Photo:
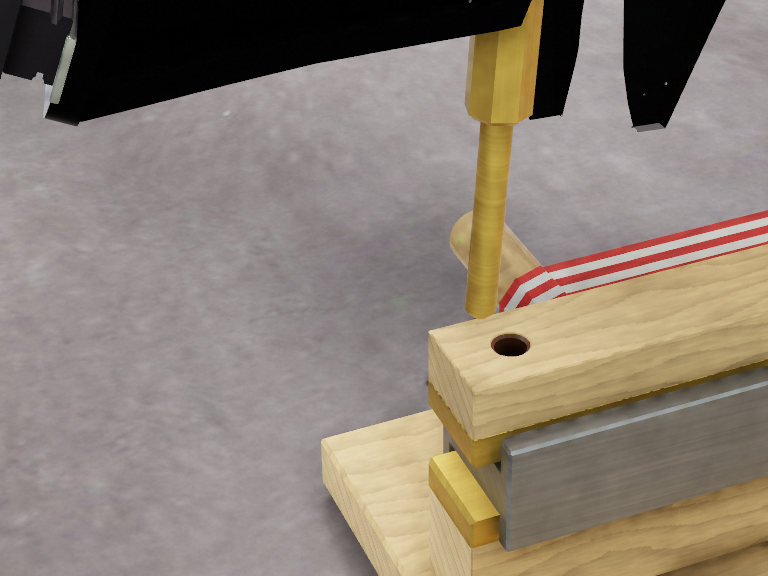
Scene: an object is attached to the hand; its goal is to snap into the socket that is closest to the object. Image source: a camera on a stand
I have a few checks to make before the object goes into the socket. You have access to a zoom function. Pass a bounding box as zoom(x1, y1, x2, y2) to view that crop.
zoom(370, 150, 630, 410)
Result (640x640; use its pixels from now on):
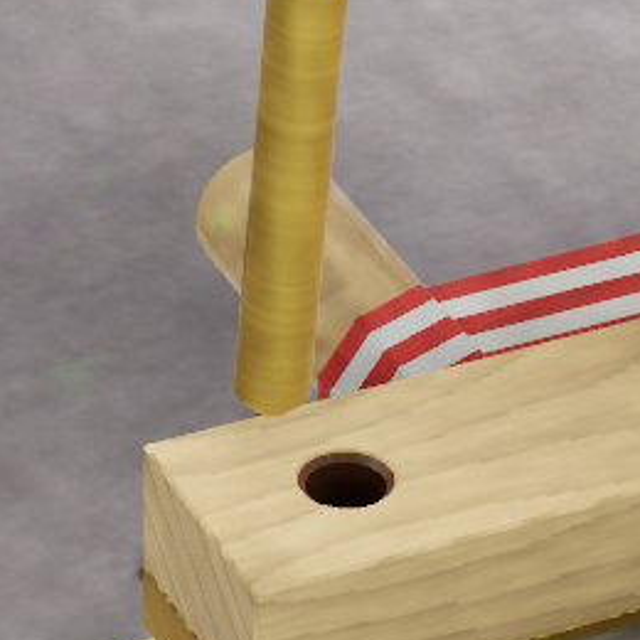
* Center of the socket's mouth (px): [346, 478]
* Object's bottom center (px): [270, 406]
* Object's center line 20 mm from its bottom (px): [290, 178]
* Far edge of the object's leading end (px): [270, 386]
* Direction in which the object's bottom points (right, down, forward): [-0.05, 0.86, 0.51]
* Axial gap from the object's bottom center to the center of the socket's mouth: 10.8 mm
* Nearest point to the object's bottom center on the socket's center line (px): [349, 366]
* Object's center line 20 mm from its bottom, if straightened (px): [273, 187]
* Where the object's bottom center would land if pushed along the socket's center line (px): [268, 518]

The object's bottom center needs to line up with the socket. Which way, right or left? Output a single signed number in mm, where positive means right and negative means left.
6.1

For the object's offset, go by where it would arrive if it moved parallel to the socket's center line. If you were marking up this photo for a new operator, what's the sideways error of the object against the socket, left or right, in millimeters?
Left, 6.1 mm

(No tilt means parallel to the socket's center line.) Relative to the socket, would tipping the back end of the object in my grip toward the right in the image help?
No

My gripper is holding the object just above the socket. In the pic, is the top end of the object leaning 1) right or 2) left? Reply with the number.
1

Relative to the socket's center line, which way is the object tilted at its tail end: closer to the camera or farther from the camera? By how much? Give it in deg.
4° farther

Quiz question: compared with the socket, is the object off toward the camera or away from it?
Toward it

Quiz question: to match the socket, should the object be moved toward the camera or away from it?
Away from it
